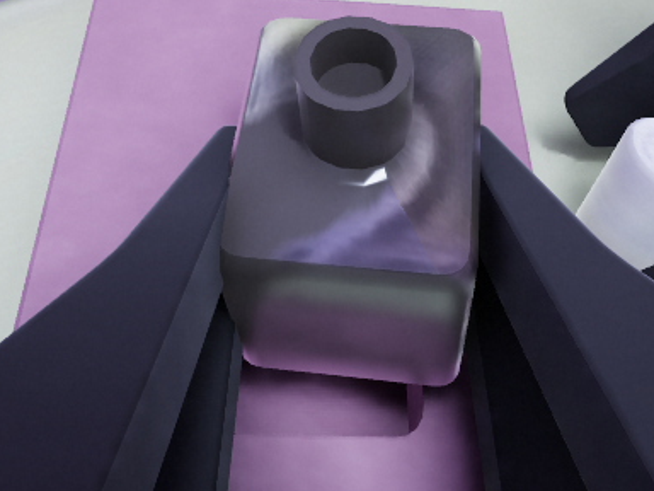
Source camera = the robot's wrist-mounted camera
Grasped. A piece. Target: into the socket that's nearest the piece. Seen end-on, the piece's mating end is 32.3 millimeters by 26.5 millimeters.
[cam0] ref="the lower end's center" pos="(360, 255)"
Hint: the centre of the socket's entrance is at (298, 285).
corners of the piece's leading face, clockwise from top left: (280, 140), (464, 158), (458, 394), (238, 368)
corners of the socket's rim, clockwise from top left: (192, 159), (406, 170), (427, 439), (160, 432)
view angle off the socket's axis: 27°
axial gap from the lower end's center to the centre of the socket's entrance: 3.1 mm
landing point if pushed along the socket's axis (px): (357, 266)
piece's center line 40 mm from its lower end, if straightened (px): (411, 55)
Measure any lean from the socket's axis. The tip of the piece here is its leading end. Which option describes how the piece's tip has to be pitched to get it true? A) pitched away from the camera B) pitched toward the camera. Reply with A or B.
B
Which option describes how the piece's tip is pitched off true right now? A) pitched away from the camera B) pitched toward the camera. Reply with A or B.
A
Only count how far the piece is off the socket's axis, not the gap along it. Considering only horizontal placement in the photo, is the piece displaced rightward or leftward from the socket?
It's displaced rightward.
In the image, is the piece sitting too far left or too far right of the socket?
Right
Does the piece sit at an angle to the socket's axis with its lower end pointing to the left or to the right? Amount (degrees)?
right, 6°
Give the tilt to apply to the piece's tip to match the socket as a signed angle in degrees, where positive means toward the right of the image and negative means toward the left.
-6°
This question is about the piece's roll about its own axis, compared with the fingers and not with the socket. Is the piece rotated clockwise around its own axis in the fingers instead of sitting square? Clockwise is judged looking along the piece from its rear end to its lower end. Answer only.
yes
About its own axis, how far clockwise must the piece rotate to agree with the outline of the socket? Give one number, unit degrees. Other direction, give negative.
-7
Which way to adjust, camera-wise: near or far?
Near.
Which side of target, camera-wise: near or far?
Far.
